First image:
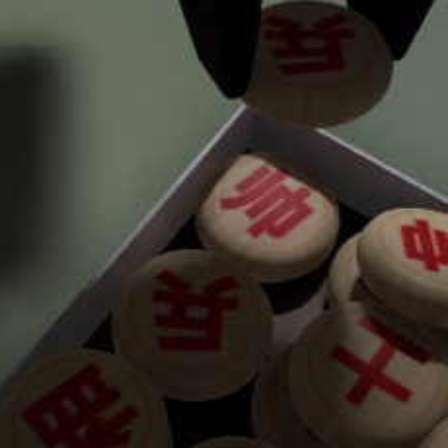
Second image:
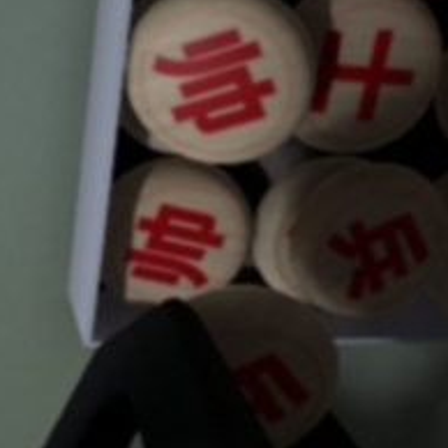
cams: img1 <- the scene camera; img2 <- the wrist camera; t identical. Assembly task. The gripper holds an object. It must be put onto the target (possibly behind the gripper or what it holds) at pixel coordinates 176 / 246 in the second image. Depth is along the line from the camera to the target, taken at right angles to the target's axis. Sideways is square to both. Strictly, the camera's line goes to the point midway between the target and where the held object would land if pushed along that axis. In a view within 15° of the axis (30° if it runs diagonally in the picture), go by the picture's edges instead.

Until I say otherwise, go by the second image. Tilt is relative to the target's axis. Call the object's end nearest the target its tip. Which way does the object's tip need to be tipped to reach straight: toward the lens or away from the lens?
Away from the lens, by 4°.

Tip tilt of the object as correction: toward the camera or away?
As correction, the tip should be tilted 4° away from the camera.

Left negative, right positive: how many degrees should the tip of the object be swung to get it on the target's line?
-9°

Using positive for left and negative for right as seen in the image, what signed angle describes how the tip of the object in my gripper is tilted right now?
-9°

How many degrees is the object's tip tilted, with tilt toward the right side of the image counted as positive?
9°

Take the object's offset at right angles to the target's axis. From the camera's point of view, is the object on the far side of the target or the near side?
The near side

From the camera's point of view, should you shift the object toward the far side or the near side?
The far side

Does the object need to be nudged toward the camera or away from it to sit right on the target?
Away from it
